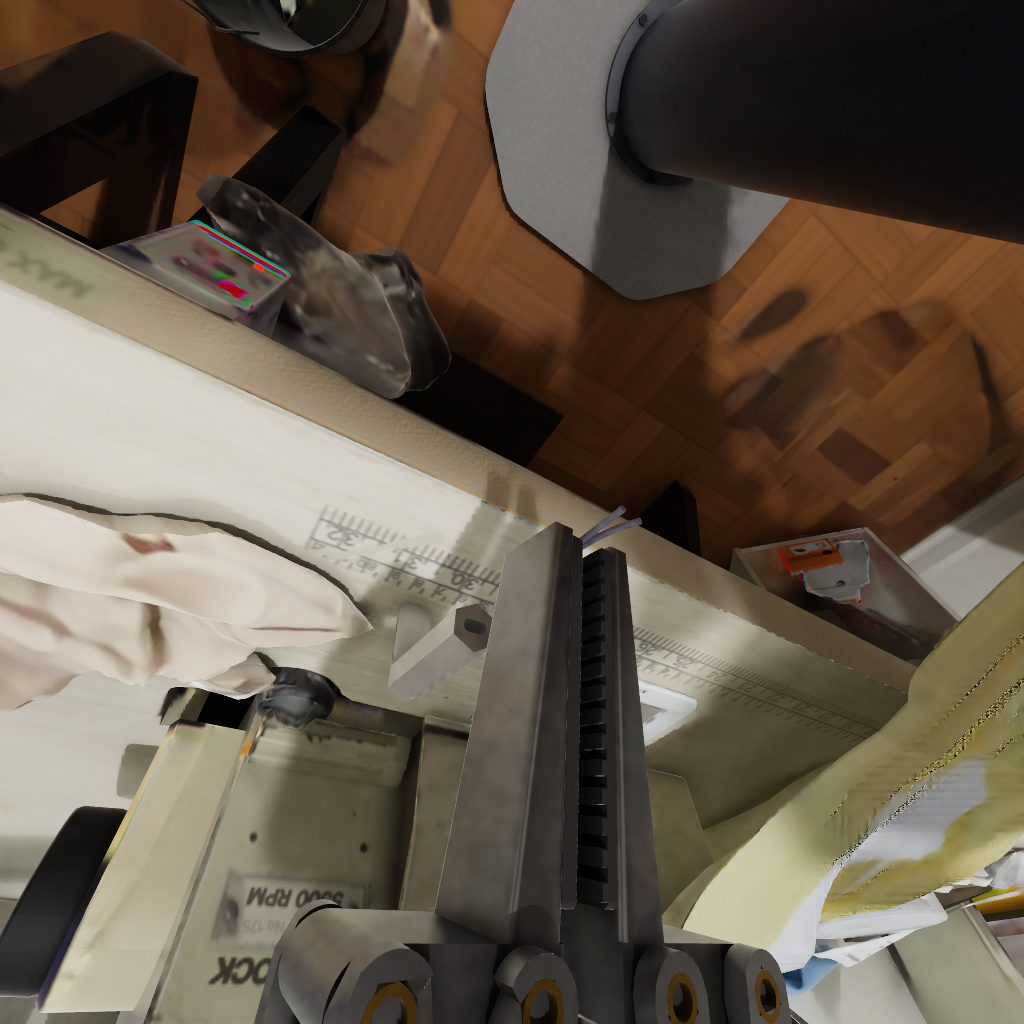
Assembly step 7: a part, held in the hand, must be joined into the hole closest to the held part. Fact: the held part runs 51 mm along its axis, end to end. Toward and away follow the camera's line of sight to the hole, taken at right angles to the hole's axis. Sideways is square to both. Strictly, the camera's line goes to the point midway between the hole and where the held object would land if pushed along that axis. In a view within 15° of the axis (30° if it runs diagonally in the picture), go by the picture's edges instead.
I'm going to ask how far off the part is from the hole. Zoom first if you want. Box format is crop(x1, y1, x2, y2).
crop(440, 560, 540, 660)
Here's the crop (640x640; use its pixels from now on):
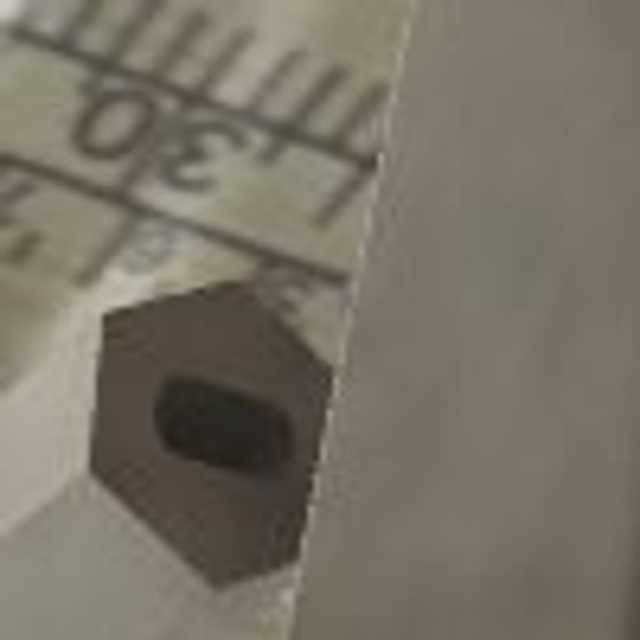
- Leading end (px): [363, 329]
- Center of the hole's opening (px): [226, 428]
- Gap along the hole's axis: 14.7 mm
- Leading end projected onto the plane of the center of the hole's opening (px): [197, 458]

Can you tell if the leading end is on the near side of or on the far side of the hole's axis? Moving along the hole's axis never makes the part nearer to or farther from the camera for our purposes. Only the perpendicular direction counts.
Near side
